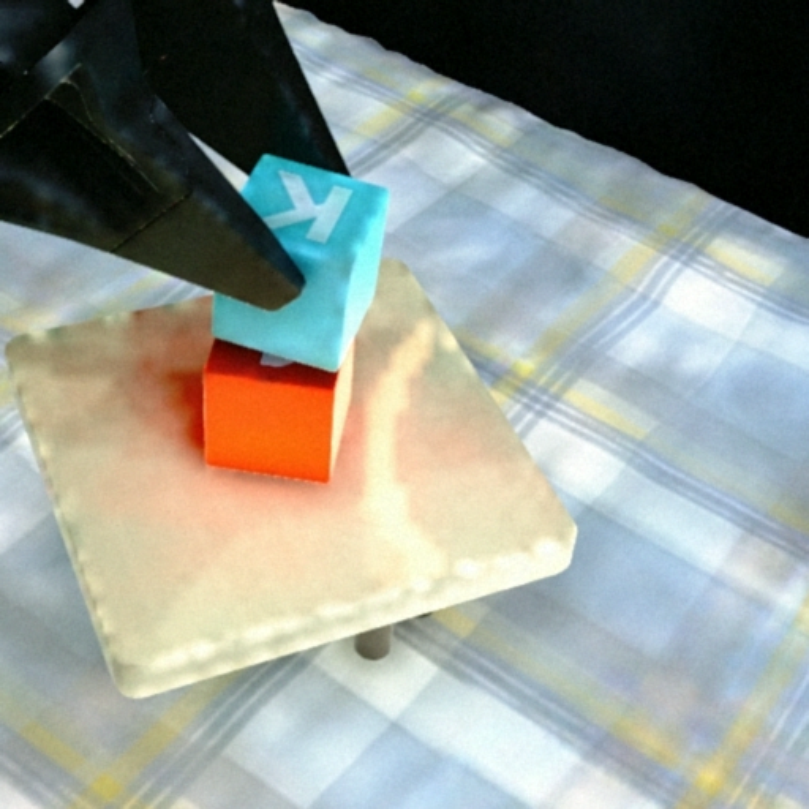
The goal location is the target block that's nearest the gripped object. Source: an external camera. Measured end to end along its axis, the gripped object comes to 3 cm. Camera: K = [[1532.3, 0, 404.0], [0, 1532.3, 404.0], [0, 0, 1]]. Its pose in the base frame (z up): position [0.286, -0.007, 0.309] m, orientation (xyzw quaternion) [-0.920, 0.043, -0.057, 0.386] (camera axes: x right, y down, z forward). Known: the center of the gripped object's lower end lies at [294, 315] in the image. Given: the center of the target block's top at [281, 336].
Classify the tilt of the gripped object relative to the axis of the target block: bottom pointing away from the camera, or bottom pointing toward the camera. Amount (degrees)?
1° away
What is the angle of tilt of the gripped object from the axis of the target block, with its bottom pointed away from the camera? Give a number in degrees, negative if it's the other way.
1
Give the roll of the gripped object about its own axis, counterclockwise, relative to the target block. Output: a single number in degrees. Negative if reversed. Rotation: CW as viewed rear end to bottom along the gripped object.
-8
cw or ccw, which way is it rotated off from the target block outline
cw
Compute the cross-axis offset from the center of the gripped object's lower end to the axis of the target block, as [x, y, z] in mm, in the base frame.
[-3.0, -2.7, 0.0]
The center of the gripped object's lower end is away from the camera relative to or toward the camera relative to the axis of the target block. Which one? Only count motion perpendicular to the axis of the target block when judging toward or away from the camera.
away
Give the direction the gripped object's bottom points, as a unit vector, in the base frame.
[-0.06, 0.02, -1.00]
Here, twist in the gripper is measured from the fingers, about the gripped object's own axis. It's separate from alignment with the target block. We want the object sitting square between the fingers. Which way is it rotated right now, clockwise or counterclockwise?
Right now it's rotated counterclockwise, by 2°.
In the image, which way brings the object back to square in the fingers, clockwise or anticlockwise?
clockwise
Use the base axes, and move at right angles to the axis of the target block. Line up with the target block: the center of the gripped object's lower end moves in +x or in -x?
-x
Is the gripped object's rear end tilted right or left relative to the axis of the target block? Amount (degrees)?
3° right
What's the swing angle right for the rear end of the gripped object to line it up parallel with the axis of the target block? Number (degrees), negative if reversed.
-3
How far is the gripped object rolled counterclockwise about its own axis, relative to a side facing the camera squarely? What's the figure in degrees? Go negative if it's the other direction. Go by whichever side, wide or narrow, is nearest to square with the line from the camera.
-15
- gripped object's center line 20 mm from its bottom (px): [301, 245]
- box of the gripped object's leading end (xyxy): [209, 259, 375, 374]
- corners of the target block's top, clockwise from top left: [231, 285], [357, 304], [335, 391], [201, 371]
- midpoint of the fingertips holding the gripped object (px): [318, 252]
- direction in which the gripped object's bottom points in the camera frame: [-0.13, 0.70, 0.70]
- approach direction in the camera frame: [-0.07, 0.71, 0.70]
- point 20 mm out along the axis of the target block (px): [283, 267]
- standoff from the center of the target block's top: 4.0 mm
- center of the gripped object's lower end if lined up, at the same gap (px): [281, 323]
